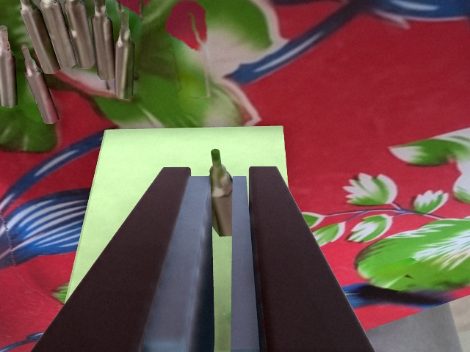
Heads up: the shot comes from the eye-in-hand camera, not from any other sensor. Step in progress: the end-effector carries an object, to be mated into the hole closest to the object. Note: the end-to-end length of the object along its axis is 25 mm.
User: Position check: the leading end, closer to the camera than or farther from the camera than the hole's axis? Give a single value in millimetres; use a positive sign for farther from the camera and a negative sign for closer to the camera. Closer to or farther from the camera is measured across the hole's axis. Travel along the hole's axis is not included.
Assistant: +4.9
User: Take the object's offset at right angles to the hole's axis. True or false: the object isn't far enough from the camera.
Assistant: False
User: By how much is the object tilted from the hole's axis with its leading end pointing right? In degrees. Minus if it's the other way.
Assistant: +1
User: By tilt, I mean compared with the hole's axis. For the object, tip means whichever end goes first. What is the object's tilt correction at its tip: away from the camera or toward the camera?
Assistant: The tip needs 8° toward the camera.
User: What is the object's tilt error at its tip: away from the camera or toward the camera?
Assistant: The tip is off by 8° away from the camera.
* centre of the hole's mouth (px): [238, 314]
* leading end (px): [226, 227]
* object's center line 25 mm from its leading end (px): [215, 151]
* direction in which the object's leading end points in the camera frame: [0.04, 0.49, 0.87]
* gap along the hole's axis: 27.6 mm
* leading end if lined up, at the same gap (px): [234, 251]
